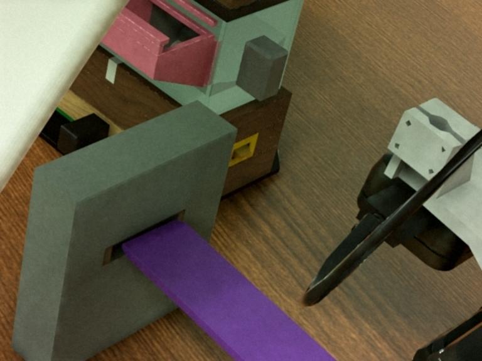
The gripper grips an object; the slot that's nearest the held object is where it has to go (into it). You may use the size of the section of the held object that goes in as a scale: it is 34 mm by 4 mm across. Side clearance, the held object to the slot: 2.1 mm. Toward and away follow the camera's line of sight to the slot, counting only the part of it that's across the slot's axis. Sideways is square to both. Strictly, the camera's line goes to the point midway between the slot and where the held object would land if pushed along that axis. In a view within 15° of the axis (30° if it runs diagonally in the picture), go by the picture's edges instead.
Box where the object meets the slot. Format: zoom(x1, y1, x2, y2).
zoom(40, 61, 340, 361)
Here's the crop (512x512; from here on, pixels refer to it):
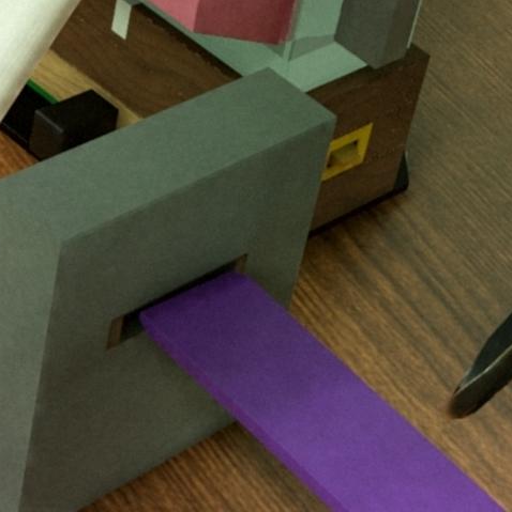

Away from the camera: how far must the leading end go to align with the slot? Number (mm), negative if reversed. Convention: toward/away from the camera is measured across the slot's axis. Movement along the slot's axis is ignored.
2.6

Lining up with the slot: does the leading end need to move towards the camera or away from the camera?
away
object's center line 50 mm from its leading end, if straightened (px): (332, 411)
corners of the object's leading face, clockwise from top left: (139, 311), (234, 268), (231, 275), (136, 318)
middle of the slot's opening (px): (178, 300)

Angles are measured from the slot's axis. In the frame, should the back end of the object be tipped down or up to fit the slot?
up

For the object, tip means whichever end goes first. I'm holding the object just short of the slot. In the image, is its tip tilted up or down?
Up
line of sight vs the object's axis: 65°
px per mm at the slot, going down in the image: 4.1
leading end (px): (186, 292)
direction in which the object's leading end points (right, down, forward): [-0.69, -0.60, 0.40]

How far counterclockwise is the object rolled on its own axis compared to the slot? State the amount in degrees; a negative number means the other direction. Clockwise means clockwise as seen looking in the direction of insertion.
-3

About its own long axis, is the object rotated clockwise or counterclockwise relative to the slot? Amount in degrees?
clockwise, 3°

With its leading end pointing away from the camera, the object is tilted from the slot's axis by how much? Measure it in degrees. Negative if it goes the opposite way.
-4

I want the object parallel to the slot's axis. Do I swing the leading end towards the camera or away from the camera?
away
